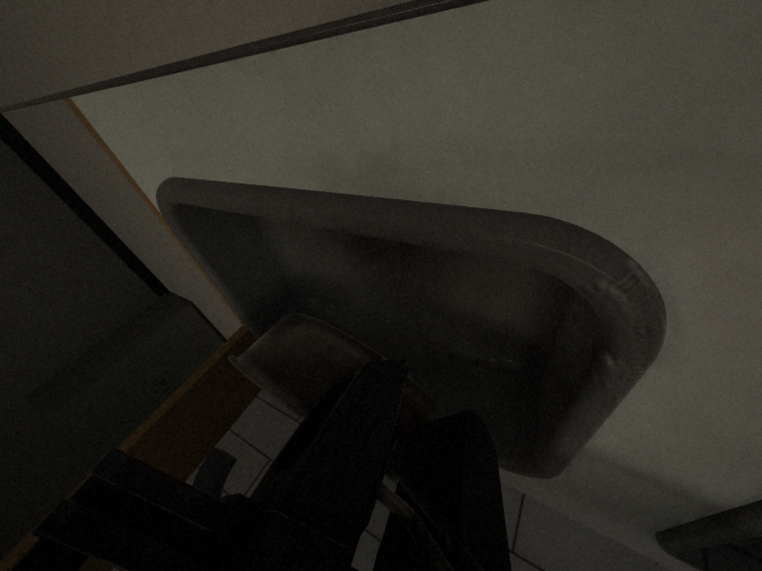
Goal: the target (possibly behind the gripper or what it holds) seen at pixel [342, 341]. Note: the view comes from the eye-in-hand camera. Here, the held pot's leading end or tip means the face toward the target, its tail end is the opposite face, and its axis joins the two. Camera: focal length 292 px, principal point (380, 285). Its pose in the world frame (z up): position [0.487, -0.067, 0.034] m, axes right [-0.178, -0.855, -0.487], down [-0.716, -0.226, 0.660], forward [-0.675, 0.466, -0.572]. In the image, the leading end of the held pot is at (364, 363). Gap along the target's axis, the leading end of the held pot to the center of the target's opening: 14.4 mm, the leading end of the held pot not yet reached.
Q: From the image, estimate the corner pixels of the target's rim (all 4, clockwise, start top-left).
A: (149, 197), (661, 286), (532, 482), (270, 353)
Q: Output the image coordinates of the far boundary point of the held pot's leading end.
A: (355, 370)
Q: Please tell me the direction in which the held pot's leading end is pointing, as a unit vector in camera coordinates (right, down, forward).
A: [0.52, -0.76, 0.39]
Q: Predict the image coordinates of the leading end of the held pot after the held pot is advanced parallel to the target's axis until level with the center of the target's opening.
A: (379, 340)
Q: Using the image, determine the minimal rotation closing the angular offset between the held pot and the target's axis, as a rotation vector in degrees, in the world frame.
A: [5, 11, 0]
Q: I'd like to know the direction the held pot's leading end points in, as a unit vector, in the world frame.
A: [0.18, -0.09, -0.98]
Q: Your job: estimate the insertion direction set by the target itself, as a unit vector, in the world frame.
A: [0.00, 0.00, -1.00]
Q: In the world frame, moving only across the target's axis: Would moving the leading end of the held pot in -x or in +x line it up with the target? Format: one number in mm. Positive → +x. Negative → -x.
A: -16
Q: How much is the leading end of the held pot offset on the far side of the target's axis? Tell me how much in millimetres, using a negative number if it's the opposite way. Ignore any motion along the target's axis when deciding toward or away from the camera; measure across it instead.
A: -28
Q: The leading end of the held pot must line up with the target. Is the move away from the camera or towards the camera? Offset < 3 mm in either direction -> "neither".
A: Away
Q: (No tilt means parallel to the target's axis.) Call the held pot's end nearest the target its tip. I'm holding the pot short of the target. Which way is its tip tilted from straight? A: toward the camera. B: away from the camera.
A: A
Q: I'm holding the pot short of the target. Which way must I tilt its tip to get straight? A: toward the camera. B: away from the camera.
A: B
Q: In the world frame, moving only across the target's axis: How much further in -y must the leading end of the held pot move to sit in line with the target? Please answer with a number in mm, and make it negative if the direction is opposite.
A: -29
